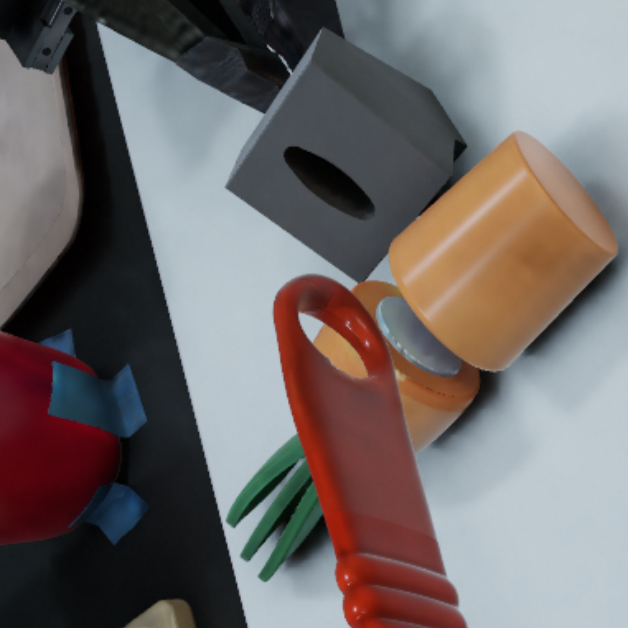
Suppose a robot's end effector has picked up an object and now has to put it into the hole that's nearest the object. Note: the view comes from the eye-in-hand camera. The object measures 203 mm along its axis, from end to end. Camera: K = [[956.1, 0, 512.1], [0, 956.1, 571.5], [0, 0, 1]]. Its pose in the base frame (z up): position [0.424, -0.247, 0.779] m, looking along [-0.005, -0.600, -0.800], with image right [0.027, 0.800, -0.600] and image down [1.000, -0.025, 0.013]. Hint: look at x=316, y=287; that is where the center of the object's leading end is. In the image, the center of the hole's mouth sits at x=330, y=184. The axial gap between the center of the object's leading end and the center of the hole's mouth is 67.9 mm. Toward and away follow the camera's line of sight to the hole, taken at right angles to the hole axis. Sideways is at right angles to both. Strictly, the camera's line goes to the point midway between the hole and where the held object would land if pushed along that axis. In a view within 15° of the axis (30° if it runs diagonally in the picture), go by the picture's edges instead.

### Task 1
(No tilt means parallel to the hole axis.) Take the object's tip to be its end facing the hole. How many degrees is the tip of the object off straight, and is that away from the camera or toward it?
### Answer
5°, toward the camera
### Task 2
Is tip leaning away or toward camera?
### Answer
toward
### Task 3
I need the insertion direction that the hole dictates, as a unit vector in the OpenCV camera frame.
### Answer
[-0.02, -0.72, 0.70]
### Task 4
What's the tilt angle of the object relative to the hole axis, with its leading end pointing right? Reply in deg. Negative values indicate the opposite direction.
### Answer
-21
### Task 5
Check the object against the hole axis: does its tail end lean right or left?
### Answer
Right
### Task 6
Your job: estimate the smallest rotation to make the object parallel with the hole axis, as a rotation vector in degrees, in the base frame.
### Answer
[12, -17, -2]
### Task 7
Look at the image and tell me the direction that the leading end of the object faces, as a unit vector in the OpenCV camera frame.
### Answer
[-0.31, -0.81, 0.49]
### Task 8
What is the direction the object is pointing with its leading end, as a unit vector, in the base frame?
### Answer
[-0.82, -0.53, -0.22]
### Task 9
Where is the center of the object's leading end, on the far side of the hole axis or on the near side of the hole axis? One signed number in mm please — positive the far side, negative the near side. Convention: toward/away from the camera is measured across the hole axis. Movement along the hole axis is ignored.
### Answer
-13.5
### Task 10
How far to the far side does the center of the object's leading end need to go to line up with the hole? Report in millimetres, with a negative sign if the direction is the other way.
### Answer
13.5
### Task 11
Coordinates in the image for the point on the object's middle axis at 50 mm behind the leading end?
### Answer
x=386, y=510
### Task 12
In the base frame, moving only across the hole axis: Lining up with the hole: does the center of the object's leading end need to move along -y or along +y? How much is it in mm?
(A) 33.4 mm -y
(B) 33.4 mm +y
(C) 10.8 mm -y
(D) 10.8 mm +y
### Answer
C
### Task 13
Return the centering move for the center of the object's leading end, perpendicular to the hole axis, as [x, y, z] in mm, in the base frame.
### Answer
[8.1, -10.8, -2.5]
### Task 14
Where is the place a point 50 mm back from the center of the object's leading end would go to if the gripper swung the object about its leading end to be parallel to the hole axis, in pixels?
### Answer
x=271, y=472
